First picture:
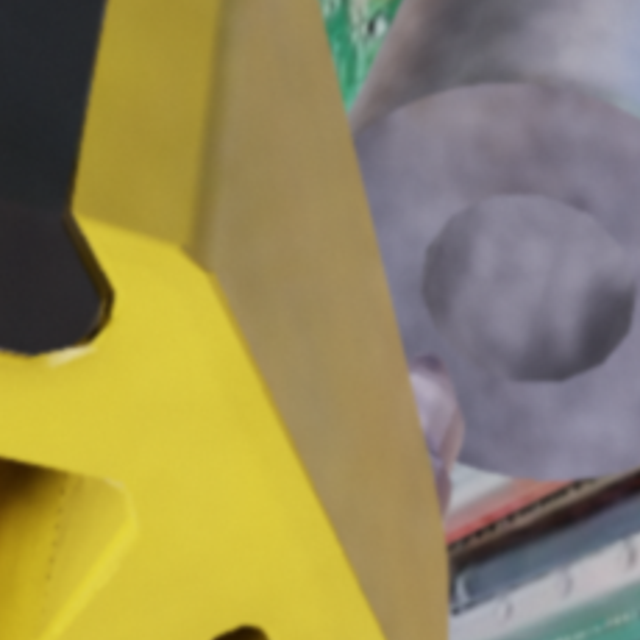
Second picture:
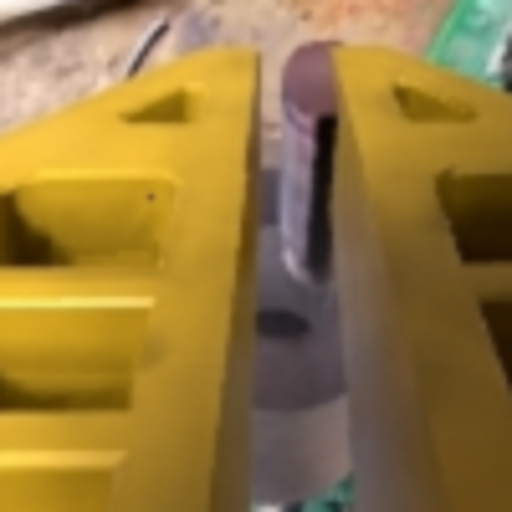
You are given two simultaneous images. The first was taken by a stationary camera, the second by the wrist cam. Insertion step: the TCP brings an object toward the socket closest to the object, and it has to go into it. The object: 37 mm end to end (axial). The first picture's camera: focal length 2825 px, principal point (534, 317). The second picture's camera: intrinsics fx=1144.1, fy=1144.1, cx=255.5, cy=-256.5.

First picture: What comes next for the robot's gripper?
Shift the object 3.7 mm to the right and 2.2 mm toward the viewer. Then slide it straight in.
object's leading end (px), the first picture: (428, 367)
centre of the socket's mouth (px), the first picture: (528, 290)
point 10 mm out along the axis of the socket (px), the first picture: (495, 392)
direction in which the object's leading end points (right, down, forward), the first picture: [0.16, -0.51, 0.84]
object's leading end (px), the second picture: (314, 279)
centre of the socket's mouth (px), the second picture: (280, 279)
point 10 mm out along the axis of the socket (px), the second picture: (282, 236)
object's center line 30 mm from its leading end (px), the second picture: (322, 121)
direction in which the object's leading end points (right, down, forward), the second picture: [0.01, 0.74, 0.67]
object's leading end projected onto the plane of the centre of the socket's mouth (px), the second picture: (311, 308)
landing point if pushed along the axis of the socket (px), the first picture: (453, 299)
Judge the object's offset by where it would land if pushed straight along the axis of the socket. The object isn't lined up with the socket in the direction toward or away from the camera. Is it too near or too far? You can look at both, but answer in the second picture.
Too near
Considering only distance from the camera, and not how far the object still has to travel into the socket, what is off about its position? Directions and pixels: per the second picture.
It is too close to the camera
